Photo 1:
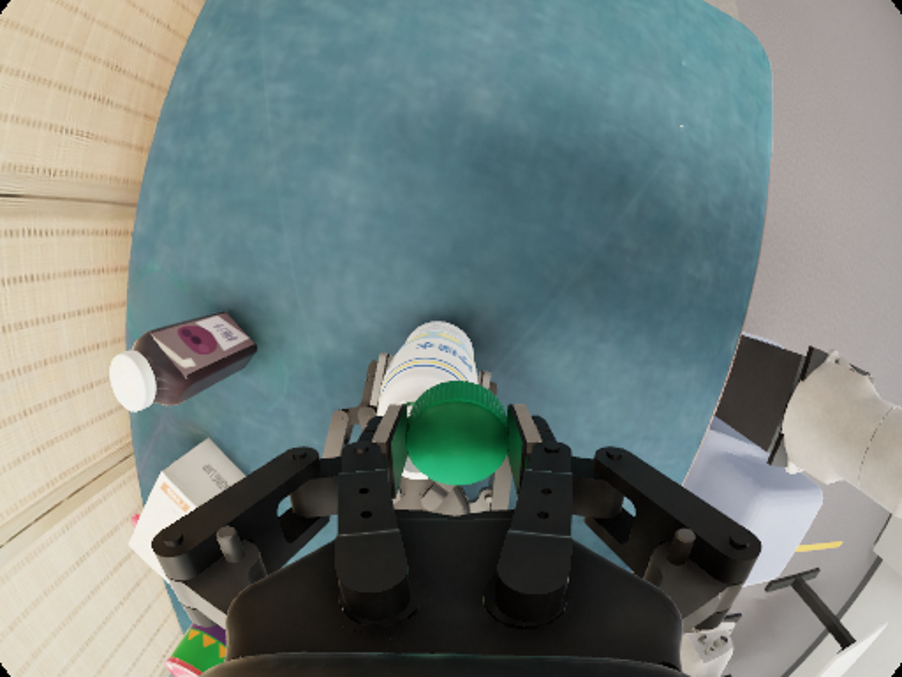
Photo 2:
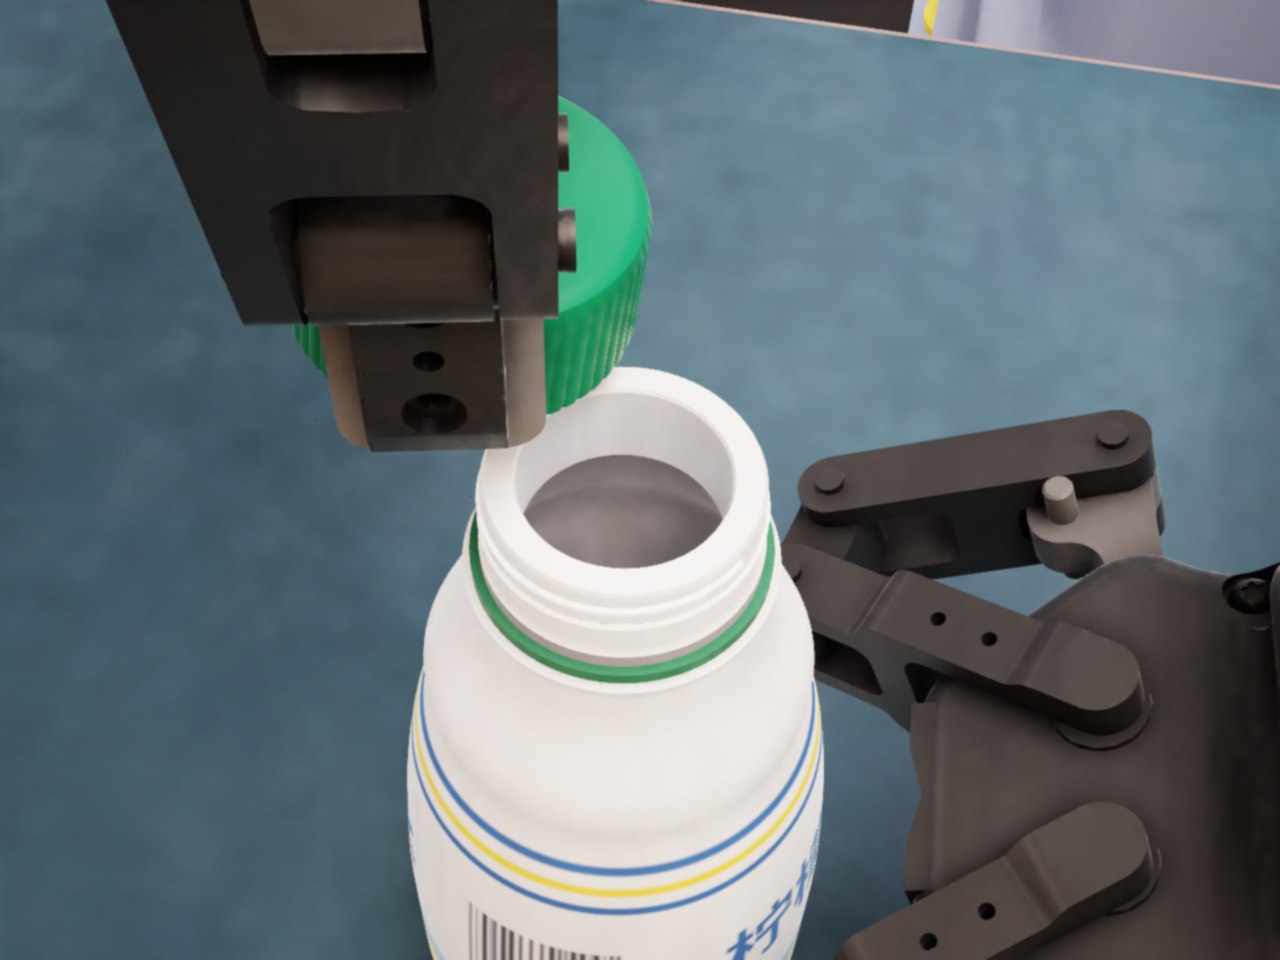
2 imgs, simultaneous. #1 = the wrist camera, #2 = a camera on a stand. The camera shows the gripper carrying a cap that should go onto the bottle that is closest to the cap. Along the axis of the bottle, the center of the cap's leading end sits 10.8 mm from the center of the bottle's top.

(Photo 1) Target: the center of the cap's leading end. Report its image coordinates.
[457, 424]

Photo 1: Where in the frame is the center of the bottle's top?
[415, 450]

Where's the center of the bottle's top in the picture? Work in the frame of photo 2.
[624, 474]

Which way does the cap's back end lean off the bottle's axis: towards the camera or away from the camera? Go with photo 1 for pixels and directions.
away

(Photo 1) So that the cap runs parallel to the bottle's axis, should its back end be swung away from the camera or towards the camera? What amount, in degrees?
towards, 6.5°

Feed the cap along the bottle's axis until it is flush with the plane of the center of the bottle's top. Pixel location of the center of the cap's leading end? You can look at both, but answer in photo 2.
[467, 351]

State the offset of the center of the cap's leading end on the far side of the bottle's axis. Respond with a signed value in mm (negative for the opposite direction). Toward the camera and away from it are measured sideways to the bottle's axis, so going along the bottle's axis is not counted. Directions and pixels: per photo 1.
-21.2

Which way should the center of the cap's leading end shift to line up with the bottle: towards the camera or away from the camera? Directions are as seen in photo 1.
away

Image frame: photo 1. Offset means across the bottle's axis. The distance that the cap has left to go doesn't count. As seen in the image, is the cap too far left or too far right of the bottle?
Too far right

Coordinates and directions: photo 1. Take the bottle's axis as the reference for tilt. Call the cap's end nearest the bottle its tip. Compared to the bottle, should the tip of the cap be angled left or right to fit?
Right.

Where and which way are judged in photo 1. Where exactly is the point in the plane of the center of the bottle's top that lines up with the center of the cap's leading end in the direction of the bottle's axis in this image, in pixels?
[457, 414]

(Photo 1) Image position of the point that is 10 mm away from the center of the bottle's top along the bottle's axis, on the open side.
[413, 460]

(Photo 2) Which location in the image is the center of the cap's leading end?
[461, 292]

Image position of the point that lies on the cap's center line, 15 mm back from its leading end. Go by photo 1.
[457, 444]

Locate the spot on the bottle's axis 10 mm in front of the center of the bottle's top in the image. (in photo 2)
[625, 422]
